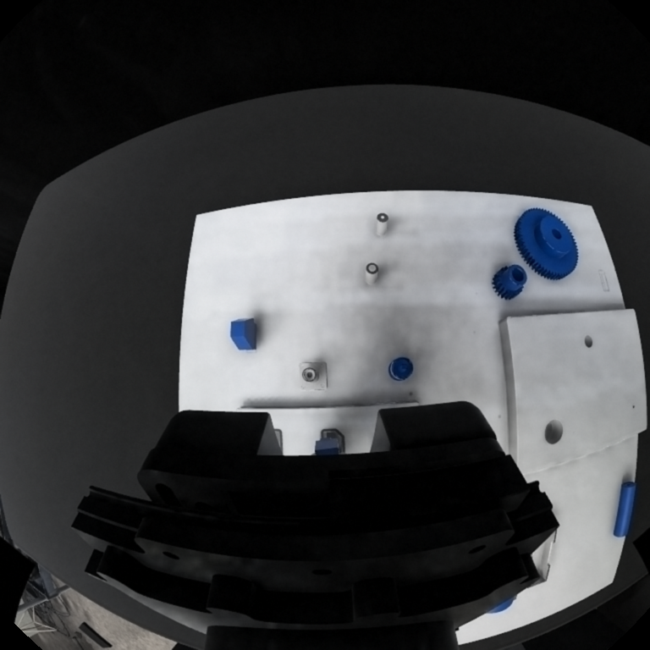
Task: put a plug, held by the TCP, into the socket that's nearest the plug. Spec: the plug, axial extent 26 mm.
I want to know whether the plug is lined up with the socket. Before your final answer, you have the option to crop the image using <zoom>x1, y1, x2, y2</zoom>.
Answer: <zoom>280, 410, 380, 510</zoom>
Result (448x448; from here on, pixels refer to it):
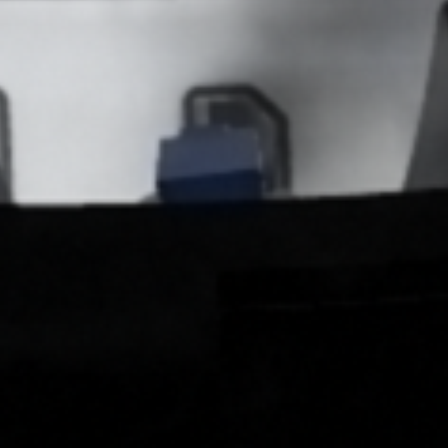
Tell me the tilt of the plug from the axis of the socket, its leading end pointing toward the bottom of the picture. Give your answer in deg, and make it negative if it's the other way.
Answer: -10
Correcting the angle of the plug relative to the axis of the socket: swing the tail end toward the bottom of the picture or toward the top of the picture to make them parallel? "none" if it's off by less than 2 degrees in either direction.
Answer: up
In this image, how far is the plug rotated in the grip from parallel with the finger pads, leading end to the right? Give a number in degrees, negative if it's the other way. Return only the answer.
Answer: 0
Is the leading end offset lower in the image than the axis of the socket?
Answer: yes
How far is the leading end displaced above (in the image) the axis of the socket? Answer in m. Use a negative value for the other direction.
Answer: -0.0015
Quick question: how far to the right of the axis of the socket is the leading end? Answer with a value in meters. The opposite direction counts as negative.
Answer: -0.0021
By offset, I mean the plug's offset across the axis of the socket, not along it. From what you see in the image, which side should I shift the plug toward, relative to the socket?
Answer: The right
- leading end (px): [217, 180]
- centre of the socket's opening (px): [235, 166]
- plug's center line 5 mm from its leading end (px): [218, 193]
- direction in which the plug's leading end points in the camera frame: [0.00, 0.07, 1.00]
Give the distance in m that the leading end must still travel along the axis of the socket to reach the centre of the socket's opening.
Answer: Unclear from nearly end-on: roughly 0.0000 to 0.0160 m. A side view would settle it.
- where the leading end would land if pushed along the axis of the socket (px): [219, 177]
